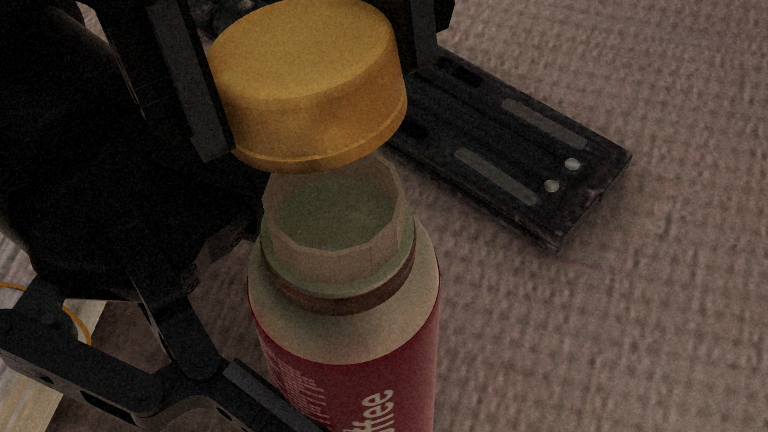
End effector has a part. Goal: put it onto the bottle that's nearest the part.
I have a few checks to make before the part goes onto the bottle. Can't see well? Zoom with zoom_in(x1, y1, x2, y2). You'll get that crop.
zoom_in(120, 0, 540, 420)
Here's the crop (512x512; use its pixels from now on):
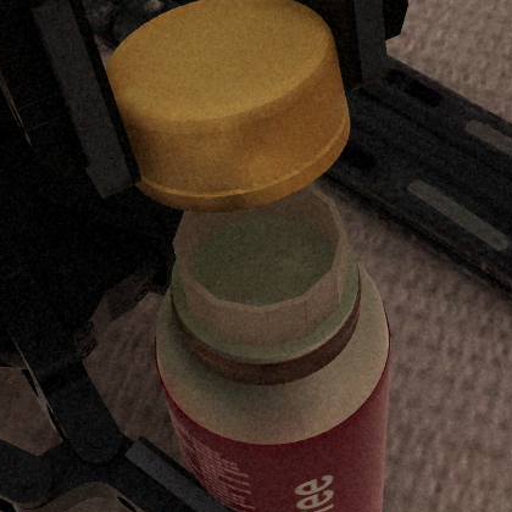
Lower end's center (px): (238, 138)
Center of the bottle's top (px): (260, 238)
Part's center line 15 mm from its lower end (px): (219, 66)
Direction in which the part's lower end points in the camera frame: [0.15, 0.72, 0.68]
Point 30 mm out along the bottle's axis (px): (248, 139)
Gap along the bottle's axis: 27 mm
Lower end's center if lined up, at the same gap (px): (250, 149)
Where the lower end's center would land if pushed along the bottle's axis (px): (249, 228)
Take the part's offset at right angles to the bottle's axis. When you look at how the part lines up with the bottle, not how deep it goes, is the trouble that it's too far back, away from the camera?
Yes
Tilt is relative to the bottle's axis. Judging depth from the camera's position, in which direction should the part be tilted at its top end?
Toward the camera's position
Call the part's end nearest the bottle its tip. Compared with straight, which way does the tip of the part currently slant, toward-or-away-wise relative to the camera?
Toward the camera
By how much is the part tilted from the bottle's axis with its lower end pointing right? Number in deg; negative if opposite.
6
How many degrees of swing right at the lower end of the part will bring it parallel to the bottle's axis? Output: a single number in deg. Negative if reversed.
-6
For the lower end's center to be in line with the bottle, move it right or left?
Right
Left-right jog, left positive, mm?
-2 mm
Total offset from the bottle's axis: 3 mm
